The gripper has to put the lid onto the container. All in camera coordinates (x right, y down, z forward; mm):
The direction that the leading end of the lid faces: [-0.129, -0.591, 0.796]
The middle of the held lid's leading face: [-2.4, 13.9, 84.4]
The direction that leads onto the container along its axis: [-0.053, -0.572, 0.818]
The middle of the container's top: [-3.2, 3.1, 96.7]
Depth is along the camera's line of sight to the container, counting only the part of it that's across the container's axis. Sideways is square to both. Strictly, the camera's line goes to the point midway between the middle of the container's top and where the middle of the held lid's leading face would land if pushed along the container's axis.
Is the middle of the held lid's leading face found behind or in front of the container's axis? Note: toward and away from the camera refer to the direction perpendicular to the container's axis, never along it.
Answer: Behind
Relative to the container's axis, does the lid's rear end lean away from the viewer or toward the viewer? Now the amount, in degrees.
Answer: Away, 1.7 degrees
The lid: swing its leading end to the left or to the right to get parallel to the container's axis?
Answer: Right
